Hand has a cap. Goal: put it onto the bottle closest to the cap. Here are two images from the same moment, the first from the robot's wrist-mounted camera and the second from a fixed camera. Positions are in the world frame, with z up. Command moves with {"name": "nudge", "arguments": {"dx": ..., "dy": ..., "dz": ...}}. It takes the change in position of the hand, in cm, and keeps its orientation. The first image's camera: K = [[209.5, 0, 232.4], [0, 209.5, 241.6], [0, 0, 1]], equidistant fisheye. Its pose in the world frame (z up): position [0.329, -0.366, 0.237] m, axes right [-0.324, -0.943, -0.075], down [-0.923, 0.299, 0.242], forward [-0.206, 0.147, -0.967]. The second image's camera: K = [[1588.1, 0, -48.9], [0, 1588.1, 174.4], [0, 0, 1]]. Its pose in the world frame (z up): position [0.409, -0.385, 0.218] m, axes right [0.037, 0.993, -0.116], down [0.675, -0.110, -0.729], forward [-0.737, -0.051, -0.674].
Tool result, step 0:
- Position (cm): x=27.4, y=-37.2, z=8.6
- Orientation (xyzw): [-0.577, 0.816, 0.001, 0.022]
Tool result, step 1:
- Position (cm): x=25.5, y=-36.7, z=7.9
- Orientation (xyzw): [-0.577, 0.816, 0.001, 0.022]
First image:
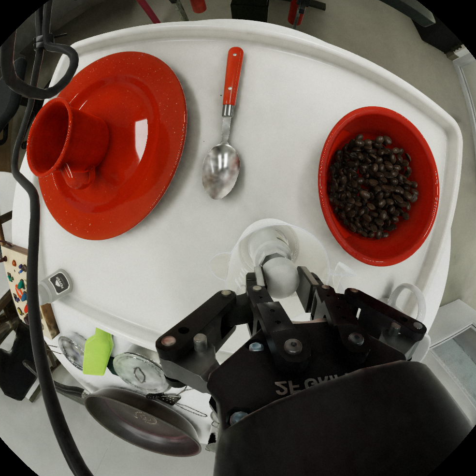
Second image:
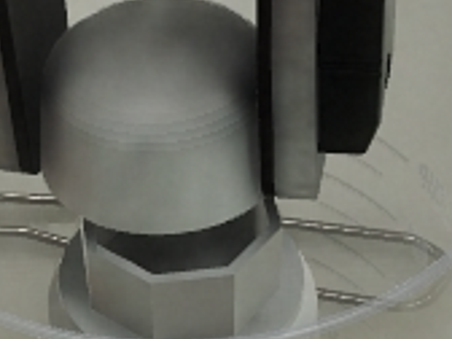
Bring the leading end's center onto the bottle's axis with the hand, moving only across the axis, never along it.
{"name": "nudge", "arguments": {"dx": 0.7, "dy": 0.1, "dz": 0.0}}

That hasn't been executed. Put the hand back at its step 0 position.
{"name": "nudge", "arguments": {"dx": 1.9, "dy": -0.5, "dz": 0.7}}
